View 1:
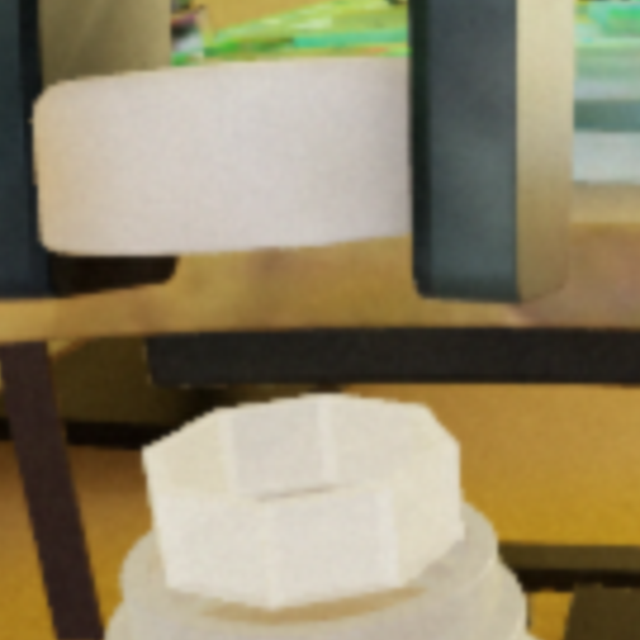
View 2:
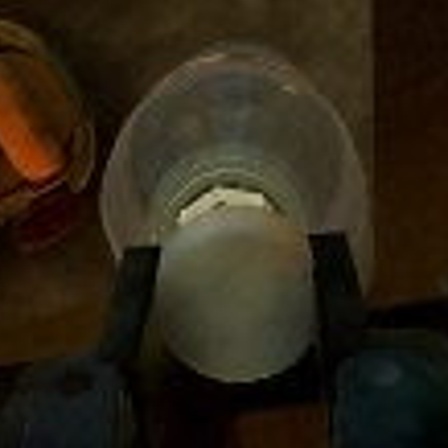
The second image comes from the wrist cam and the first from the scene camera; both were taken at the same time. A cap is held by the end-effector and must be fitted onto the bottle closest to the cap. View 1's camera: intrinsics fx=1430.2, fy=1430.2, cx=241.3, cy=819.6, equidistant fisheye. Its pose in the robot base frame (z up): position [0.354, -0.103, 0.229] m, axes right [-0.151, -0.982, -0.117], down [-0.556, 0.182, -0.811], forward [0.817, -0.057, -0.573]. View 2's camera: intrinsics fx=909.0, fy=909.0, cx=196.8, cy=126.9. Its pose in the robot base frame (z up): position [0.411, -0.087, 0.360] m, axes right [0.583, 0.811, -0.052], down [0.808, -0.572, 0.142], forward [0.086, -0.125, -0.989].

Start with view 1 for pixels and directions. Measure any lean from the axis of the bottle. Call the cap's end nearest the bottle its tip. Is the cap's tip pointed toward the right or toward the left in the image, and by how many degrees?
Toward the left, 2.6°
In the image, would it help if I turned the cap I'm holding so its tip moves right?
Yes
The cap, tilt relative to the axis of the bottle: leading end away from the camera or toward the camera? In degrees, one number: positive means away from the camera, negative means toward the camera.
-4.6
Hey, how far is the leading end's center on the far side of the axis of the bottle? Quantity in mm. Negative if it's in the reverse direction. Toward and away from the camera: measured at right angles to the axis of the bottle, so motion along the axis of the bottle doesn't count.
+1.1
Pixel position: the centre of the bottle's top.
(296, 445)
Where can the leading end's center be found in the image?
(251, 224)
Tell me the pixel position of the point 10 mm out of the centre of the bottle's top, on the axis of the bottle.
(281, 311)
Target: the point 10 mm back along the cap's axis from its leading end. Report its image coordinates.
(240, 80)
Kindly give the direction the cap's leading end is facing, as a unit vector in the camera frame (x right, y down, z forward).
[0.07, 0.86, 0.51]
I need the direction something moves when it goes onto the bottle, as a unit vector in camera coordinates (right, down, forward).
[0.12, 0.81, 0.57]
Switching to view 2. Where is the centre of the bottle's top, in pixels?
(230, 252)
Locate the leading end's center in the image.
(238, 281)
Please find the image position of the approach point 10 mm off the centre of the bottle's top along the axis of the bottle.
(229, 268)
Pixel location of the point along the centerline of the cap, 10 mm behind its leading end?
(237, 305)
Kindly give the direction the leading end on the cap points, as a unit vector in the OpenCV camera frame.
[0.05, -0.23, 0.97]
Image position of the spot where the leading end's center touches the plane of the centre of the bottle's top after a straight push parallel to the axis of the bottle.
(239, 254)
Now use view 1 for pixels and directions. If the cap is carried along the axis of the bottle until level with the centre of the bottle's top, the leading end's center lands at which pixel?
(276, 442)
